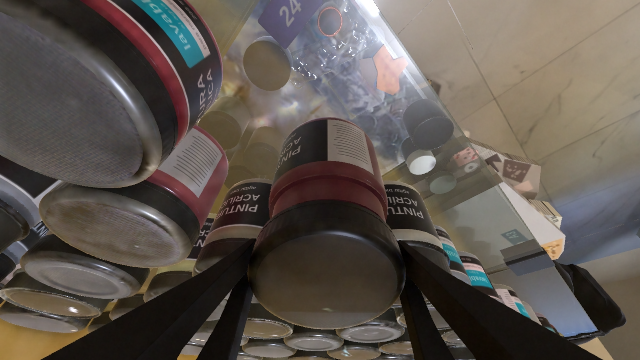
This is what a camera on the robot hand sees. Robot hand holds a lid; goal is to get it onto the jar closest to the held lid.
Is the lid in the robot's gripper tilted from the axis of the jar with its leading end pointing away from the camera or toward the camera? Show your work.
If it were straight, the lid would be seen about 62° from end-on
It's seen about 47° from end-on
Its back end leans 62 - 47 = 15° toward the camera, so its leading end points away from the camera
Final answer: away
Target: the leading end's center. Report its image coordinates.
(326, 259)
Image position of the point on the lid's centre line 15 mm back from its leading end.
(326, 287)
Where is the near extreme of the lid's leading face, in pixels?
(325, 199)
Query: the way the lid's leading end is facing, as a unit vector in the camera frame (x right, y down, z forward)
[0.02, -0.47, 0.88]
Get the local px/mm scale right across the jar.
1.9
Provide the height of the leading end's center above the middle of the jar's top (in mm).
11.6 mm
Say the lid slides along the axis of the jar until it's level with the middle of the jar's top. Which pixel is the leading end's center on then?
(326, 239)
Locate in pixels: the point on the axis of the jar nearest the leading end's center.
(328, 259)
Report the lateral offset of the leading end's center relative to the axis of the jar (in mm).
1.0 mm
